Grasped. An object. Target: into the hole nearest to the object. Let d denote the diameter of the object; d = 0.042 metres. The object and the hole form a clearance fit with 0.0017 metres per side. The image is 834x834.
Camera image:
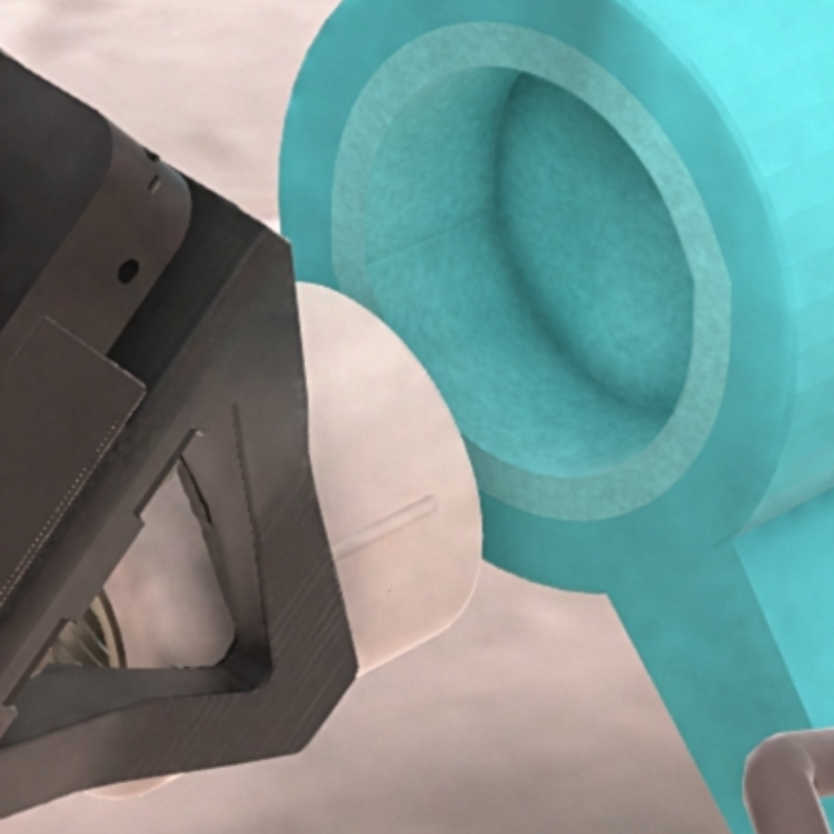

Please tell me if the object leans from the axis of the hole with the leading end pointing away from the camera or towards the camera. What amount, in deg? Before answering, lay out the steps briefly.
Leading end at (357, 458)
30 mm back along its center line: (140, 567)
If it were straight, that would be at (164, 547)
The difference has a component of 32.4 px away from the camera
At about 6.34 px/mm, that's 32.4 / 6.34 = 5.1 mm
Its rear end leans asin(5.1 / 30) = 10° that way, so its leading end points towards the camera
Answer: towards, 10 degrees

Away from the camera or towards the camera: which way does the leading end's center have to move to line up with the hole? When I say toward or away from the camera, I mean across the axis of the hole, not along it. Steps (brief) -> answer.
Leading end at (357, 458), hole at (525, 273)
Gap along the axis ≈ 9.4 mm
Pushed straight in, it lands at (415, 431)
Its miss has a component of 165.6 px away from the camera
Scale that way ≈ 6.54 px/mm
Offset = 165.6 / 6.54 = 25.3 mm
Answer: towards

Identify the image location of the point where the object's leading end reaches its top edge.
(274, 284)

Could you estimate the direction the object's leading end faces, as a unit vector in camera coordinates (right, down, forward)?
[0.70, -0.33, 0.63]

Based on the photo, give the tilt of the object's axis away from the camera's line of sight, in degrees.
57 degrees
